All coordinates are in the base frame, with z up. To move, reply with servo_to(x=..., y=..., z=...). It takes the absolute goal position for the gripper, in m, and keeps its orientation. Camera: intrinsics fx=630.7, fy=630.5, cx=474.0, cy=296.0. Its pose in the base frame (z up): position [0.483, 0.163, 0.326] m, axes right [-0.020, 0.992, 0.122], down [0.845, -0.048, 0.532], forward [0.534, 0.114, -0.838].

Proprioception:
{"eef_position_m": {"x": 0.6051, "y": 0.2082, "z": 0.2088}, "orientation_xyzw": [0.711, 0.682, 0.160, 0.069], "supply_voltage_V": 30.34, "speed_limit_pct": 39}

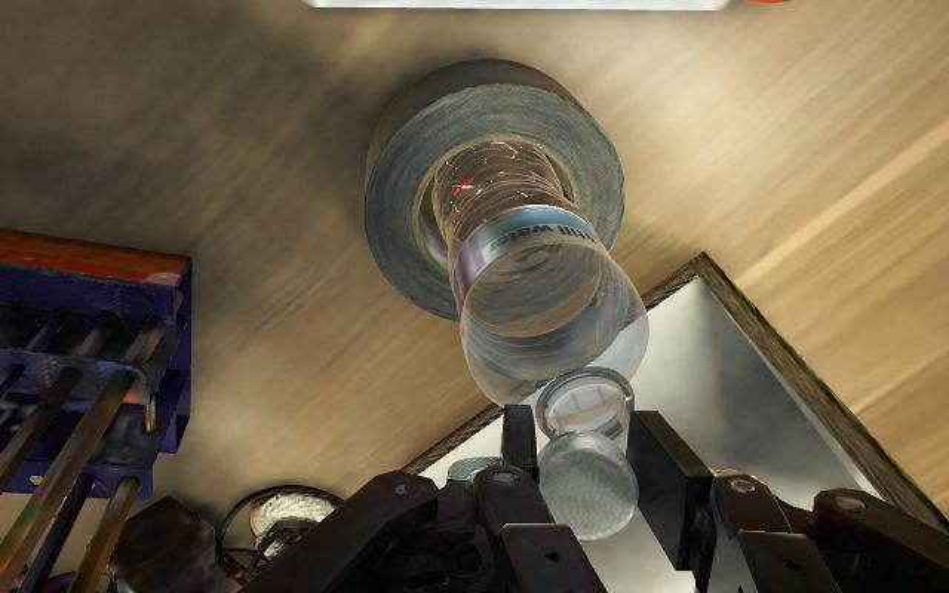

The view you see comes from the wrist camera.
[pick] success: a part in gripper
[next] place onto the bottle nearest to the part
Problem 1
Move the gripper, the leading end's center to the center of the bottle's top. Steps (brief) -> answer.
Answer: Now at {"x": 0.6051, "y": 0.2082, "z": 0.2088}
Move by {"x": -0.0006, "y": 0.0082, "z": -0.0148}
x: 0.6051 - 0.0006 = 0.6045
y: 0.2082 + 0.0082 = 0.2164
z: 0.2088 - 0.0148 = 0.1940
Answer: servo_to(x=0.6045, y=0.2164, z=0.1940)
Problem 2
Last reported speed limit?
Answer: 39%
